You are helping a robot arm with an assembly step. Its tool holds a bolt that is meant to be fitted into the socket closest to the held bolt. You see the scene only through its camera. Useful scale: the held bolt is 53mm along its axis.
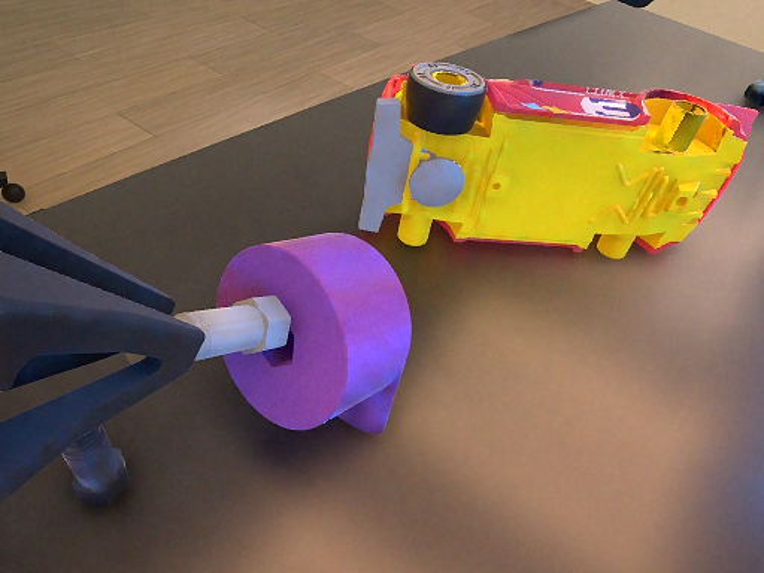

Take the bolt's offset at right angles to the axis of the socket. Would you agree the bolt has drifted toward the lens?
Yes
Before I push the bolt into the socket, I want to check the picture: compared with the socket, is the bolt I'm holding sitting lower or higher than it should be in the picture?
higher
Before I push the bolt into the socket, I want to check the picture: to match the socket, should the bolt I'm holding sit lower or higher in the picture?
lower
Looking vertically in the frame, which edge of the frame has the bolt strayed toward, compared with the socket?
The top edge
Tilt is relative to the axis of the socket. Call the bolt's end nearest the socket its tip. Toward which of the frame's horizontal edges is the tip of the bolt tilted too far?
Toward the bottom edge
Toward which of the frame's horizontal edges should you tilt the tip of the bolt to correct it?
Toward the top edge
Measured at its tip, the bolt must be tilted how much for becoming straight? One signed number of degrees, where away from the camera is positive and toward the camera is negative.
-7°
